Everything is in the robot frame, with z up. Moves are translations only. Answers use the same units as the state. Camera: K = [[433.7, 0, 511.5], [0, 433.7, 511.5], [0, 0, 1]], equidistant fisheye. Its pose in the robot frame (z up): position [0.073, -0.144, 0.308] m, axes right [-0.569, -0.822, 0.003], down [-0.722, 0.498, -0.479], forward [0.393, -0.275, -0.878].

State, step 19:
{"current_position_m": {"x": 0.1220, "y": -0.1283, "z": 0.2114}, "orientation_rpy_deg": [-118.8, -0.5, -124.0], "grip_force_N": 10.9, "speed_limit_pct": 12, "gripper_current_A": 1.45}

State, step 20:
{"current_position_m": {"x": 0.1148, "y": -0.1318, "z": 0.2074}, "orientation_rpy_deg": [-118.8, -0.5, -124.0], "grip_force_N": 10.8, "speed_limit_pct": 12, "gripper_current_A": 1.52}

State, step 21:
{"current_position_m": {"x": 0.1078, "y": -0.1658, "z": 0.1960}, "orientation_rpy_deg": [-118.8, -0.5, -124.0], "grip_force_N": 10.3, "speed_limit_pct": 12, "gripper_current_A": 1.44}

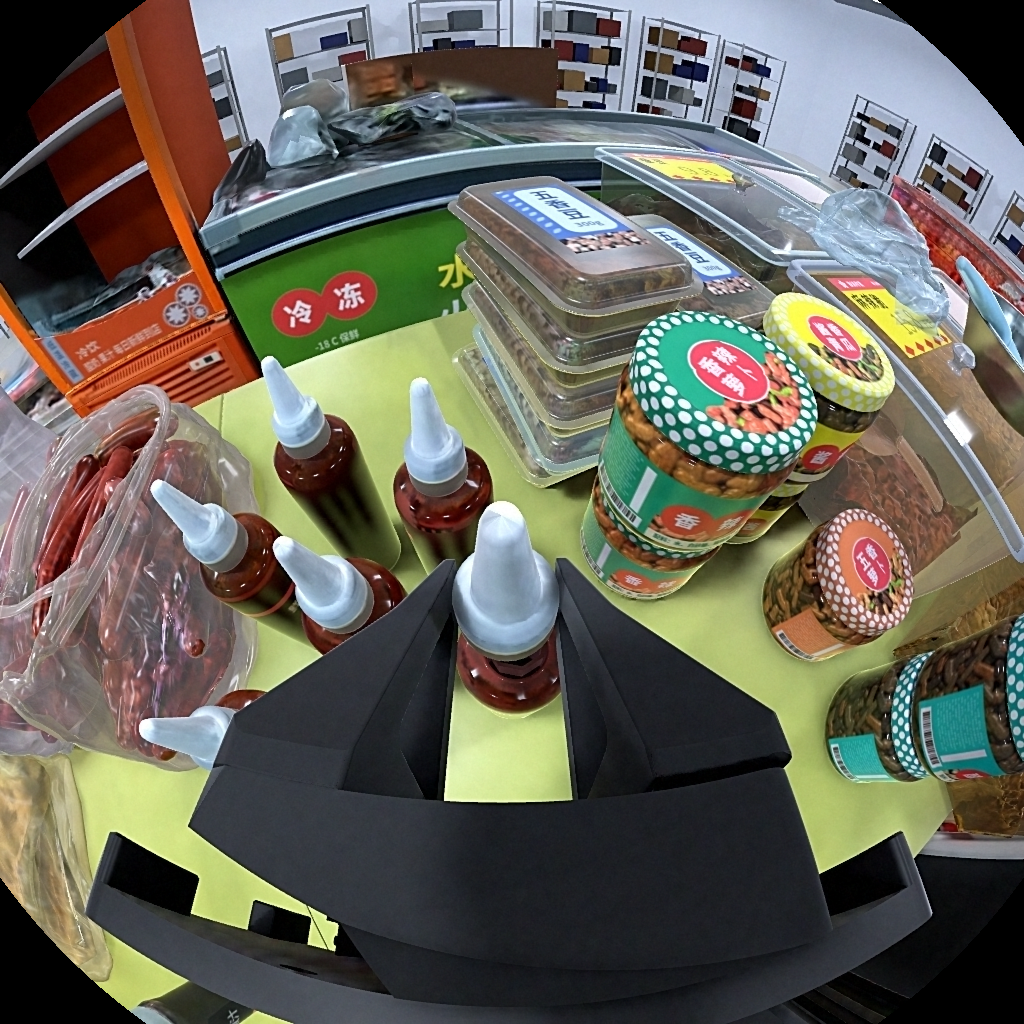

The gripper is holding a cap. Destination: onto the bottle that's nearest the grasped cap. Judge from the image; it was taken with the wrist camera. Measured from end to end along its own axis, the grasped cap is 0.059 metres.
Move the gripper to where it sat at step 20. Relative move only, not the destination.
{"x": 0.0070, "y": 0.0340, "z": 0.0114}
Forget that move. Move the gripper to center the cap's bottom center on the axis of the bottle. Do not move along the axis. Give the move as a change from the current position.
{"x": -0.0030, "y": -0.0019, "z": 0.0000}
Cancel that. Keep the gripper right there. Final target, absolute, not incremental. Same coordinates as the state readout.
{"x": 0.1078, "y": -0.1658, "z": 0.1960}
